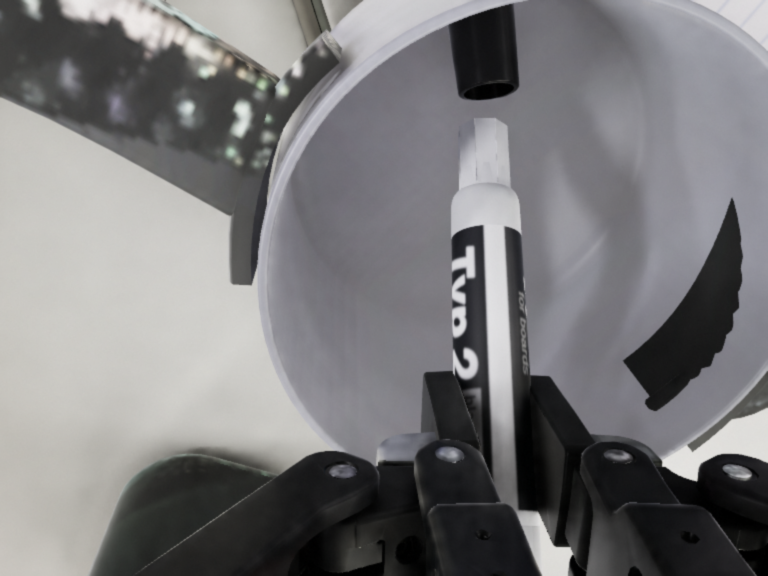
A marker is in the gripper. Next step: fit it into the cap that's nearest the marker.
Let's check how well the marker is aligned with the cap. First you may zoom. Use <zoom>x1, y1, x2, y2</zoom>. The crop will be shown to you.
<zoom>340, 50, 650, 360</zoom>
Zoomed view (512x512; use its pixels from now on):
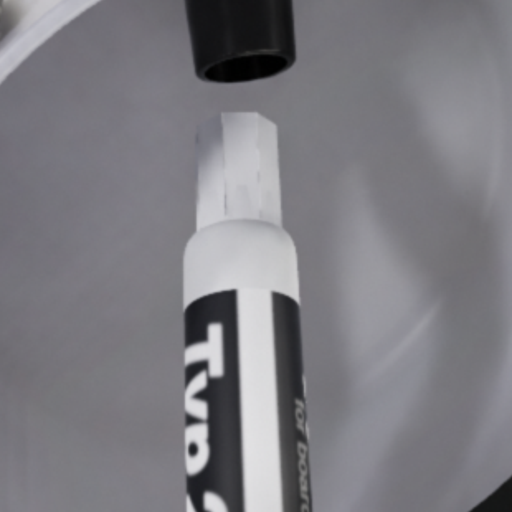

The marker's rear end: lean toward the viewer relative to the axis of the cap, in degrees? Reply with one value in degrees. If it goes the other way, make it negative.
18

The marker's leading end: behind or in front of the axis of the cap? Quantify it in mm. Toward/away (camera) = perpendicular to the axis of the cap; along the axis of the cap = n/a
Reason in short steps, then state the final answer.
Leading end at [235, 134], cap at [245, 68]
Gap along the axis ≈ 11.3 mm
Pushed straight in, it lands at [227, 63]
Its miss has a component of 7.9 px toward the viewer
Scale that way ≈ 1.96 px/mm
Offset = 7.9 / 1.96 = 4.0 mm
So: in front, 4.0 mm

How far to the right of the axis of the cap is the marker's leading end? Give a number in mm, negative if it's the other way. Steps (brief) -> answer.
Leading end at [235, 134], cap at [245, 68]
Gap along the axis ≈ 11.3 mm
Pushed straight in, it lands at [227, 63]
Its miss has a component of 17.8 px to the left
Scale that way ≈ 6.41 px/mm
Offset = 17.8 / 6.41 = 2.8 mm
So: -2.8

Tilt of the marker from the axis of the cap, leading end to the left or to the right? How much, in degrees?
right, 3°

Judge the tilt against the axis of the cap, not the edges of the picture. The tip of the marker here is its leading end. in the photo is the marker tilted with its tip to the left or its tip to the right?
right
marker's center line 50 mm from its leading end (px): [246, 439]
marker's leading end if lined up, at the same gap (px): [253, 137]
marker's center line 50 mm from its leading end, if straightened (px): [270, 452]
